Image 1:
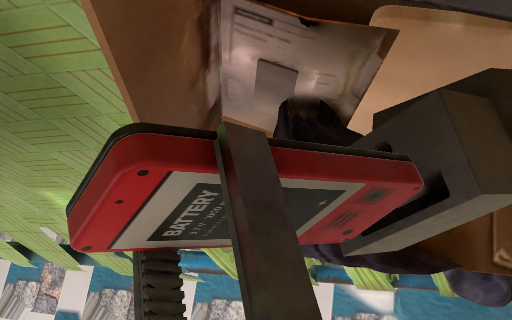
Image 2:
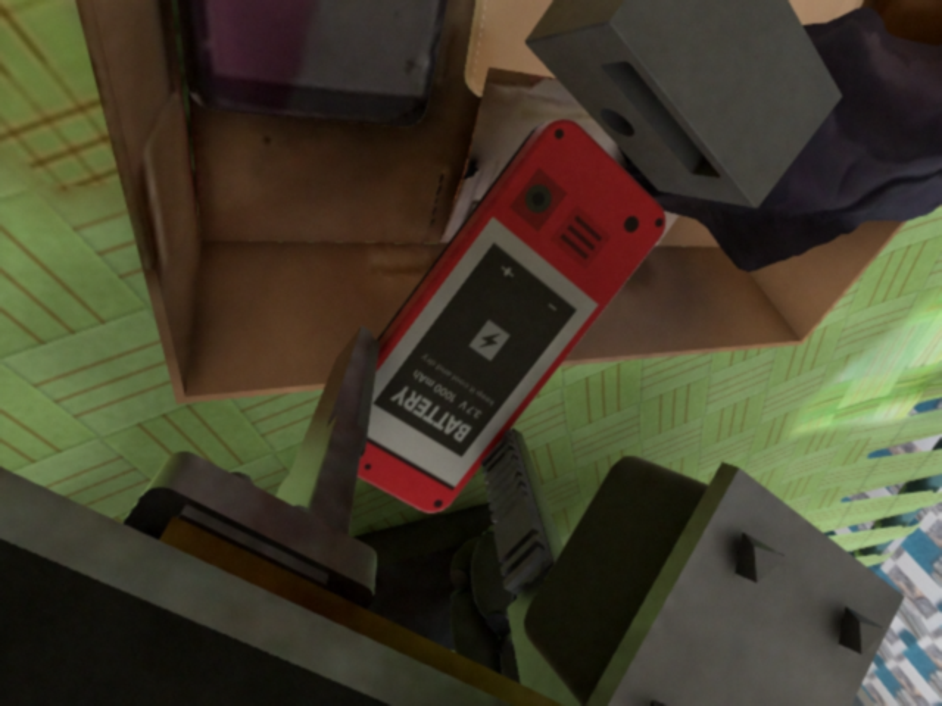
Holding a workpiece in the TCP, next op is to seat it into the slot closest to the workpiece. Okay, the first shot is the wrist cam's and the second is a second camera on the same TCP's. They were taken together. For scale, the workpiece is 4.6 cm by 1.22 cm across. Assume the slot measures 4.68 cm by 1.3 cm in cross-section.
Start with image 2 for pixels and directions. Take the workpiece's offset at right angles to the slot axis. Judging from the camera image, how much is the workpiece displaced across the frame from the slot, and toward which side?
4 mm toward the left

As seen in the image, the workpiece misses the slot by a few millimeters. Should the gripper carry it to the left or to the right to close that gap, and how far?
To the right, 4 mm

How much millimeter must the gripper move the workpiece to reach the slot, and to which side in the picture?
4 mm to the right

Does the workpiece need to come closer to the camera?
No.

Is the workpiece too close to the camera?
Yes.

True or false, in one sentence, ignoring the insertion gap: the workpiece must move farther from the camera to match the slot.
True, it must move farther from the camera.
